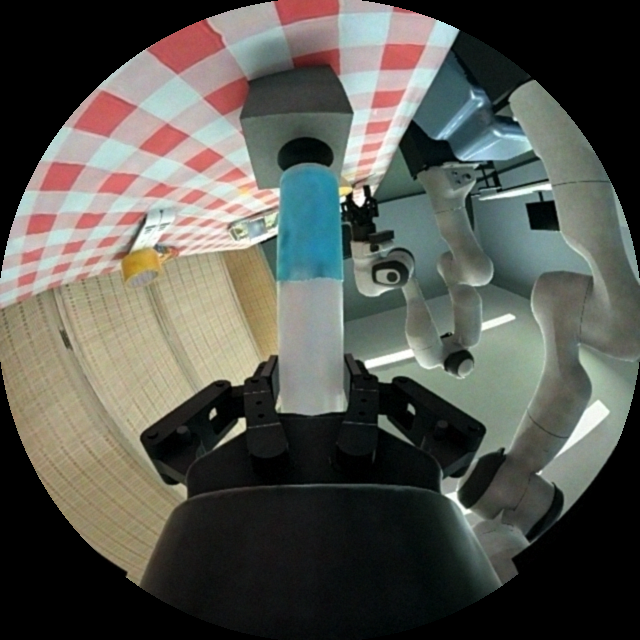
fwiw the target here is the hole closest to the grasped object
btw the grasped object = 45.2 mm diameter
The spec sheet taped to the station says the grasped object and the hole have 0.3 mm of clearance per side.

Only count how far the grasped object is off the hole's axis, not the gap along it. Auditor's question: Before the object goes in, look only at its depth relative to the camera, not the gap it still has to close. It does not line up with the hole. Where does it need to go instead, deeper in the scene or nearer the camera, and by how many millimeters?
Nearer the camera, 5 mm

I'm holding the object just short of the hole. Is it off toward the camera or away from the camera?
It's off away from the camera.

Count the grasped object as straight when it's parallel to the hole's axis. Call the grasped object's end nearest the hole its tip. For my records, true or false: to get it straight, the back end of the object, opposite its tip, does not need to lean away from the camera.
True

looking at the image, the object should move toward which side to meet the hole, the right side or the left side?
the left side

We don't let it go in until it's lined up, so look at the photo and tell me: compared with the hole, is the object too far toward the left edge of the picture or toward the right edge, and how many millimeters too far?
Toward the right edge, 2 mm

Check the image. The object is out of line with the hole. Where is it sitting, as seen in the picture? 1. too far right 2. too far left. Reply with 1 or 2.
1

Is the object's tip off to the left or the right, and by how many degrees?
The right, 3.3°

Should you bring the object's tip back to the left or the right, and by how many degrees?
The left, 3.3°
